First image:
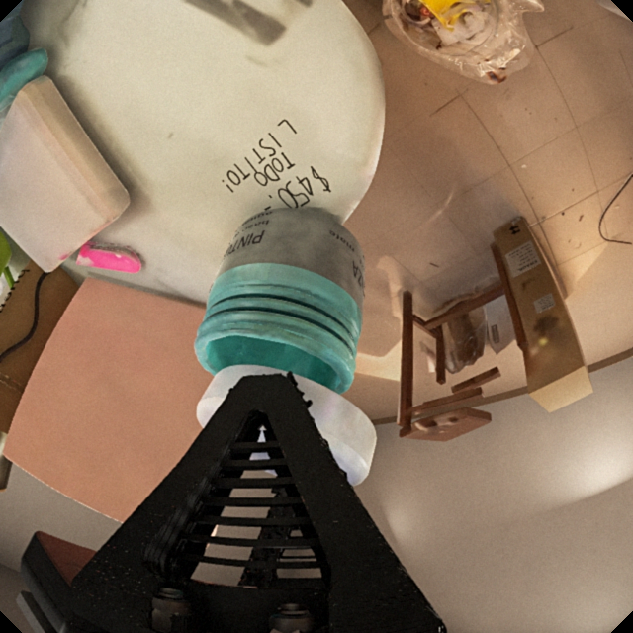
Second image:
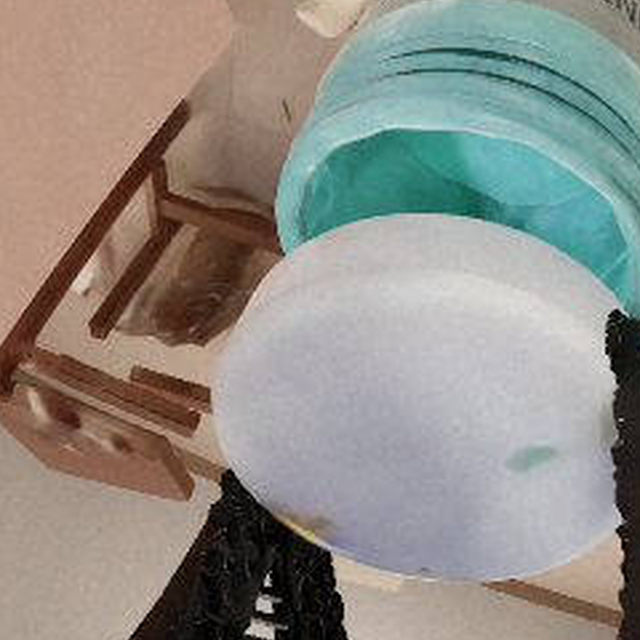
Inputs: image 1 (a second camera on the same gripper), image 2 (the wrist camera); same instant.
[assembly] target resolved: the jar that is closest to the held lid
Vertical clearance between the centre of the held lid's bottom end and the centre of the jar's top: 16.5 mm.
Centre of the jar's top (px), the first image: [270, 375]
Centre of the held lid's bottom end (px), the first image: [290, 420]
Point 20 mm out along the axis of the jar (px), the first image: [260, 421]
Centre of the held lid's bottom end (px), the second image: [439, 391]
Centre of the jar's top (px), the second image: [459, 271]
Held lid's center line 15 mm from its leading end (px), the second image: [424, 459]
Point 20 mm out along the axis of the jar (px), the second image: [428, 369]
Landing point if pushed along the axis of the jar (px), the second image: [463, 315]
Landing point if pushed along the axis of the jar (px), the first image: [297, 382]
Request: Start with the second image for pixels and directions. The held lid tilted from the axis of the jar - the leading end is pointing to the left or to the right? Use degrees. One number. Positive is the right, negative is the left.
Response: -3.6
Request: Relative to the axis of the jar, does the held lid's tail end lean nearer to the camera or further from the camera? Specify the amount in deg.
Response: Nearer, 15.0°
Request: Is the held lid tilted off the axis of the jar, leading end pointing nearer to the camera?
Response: No
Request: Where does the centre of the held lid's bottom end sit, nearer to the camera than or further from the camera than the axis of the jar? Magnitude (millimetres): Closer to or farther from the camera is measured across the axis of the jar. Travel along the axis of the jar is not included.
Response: Further, 11 mm
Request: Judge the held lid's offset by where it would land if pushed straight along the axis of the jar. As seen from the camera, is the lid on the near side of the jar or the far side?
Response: far
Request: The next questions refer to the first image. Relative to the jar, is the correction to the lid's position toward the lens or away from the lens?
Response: Toward the lens
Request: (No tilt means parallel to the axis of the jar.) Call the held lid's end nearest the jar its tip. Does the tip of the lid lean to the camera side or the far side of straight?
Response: It leans to the far side, by 9.9°.
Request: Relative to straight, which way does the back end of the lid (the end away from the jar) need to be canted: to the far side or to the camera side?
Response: Far side
